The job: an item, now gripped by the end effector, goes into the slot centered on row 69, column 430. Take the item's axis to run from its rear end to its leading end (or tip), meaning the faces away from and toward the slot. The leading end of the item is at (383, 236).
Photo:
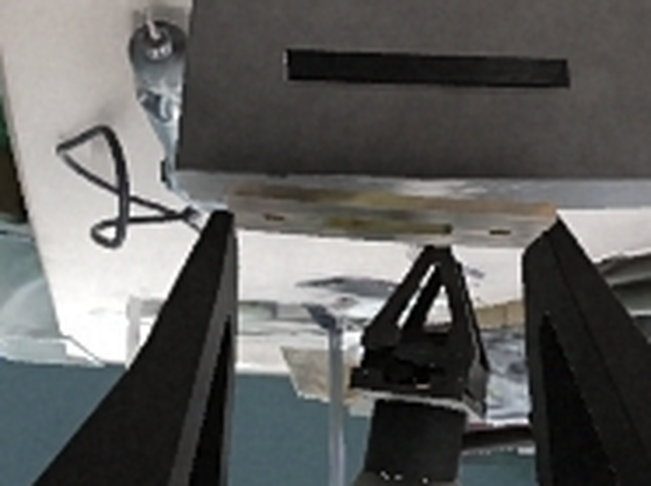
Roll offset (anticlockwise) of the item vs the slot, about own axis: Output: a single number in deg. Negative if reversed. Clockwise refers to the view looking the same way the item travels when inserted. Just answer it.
-3
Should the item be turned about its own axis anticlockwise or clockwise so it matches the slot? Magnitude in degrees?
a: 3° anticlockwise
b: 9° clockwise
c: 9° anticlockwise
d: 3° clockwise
a
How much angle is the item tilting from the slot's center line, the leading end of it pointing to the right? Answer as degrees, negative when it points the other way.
2
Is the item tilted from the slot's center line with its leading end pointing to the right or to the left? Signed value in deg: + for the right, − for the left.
2
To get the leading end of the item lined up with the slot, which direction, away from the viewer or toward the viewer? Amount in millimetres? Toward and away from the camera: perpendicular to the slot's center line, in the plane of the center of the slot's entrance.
31 mm away
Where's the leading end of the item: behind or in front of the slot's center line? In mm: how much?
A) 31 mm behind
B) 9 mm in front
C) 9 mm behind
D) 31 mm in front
D
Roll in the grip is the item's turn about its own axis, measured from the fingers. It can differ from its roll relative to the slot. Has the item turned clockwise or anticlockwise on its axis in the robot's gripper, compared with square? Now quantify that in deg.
4° clockwise
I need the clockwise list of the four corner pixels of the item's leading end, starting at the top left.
(238, 217), (527, 237), (527, 249), (237, 229)
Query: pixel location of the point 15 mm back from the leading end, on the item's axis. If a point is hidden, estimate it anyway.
(390, 211)
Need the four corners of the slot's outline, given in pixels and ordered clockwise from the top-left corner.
(286, 49), (567, 58), (570, 88), (284, 80)
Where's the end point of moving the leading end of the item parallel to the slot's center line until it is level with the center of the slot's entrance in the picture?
(382, 238)
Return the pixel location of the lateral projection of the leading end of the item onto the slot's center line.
(431, 64)
